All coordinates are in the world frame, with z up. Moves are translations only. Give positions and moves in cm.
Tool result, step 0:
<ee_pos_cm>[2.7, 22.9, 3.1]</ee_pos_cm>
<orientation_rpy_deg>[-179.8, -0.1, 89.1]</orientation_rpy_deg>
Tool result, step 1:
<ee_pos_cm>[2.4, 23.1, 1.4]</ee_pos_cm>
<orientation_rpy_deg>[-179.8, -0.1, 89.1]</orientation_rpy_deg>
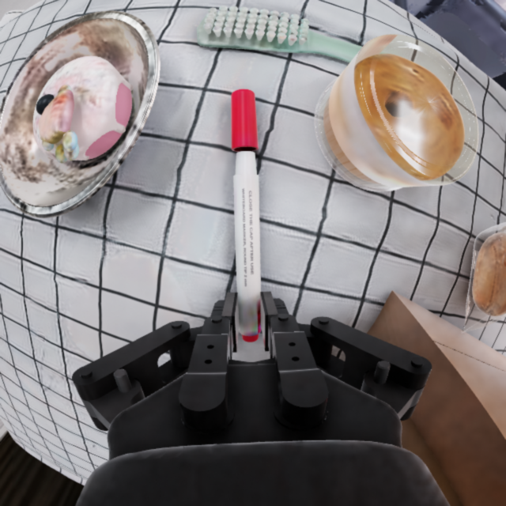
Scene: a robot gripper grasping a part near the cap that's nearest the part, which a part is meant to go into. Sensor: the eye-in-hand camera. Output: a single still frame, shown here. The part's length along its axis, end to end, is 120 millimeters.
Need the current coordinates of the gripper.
[2.4, 23.1, 1.4]
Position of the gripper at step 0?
[2.7, 22.9, 3.1]
